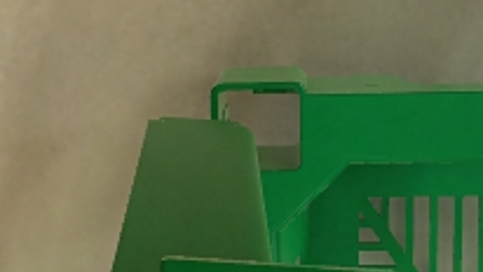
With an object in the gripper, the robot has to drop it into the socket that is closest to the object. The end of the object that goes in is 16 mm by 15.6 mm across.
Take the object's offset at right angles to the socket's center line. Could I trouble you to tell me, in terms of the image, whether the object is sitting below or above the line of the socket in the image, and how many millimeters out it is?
Below, 3.6 mm
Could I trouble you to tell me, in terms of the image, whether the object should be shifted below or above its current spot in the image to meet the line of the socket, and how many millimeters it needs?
Above, 3.6 mm
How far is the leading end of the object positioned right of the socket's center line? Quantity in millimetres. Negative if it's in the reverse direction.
-10.7
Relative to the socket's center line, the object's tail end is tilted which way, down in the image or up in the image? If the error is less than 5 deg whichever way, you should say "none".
none
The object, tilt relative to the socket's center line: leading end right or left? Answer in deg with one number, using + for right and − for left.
-4.1
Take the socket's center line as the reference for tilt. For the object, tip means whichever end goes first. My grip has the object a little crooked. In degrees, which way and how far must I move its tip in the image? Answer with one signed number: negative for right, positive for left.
-4.1°
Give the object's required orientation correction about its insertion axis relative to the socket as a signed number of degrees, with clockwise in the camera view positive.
-5.5°
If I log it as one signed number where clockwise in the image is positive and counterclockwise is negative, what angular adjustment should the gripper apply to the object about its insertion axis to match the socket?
-5.5°
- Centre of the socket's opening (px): (259, 130)
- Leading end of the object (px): (199, 159)
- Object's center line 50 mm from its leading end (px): (195, 244)
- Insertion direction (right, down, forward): [0.09, -0.22, 0.97]
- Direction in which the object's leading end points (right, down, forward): [0.02, -0.27, 0.96]
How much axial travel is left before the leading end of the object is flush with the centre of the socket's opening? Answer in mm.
Unclear when looking along the axis: about 0 to 24 mm. A side view would help.
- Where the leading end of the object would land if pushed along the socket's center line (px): (204, 148)
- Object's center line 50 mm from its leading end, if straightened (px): (171, 227)
